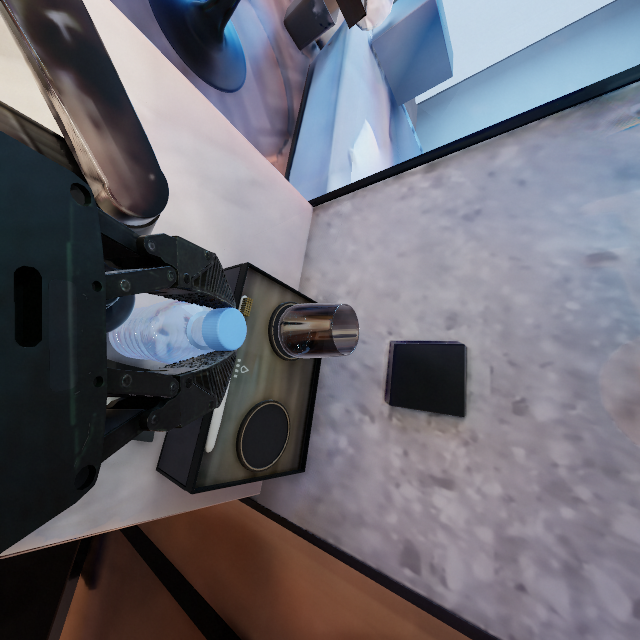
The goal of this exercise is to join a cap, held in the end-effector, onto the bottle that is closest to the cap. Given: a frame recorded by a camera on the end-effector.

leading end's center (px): (218, 329)
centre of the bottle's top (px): (213, 330)
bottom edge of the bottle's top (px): (213, 346)
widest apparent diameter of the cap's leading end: 42 px
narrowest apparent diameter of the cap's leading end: 31 px
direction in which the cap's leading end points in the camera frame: [-0.92, 0.05, 0.39]
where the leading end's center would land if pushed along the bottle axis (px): (202, 330)

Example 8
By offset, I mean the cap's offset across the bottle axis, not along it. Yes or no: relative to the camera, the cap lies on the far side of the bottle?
No

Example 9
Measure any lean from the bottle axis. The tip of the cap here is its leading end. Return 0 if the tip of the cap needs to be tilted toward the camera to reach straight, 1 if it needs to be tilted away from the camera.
1

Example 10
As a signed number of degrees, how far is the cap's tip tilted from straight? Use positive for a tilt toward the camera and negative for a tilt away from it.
+14.6°
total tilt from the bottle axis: 14.6°
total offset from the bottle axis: 8.8 mm
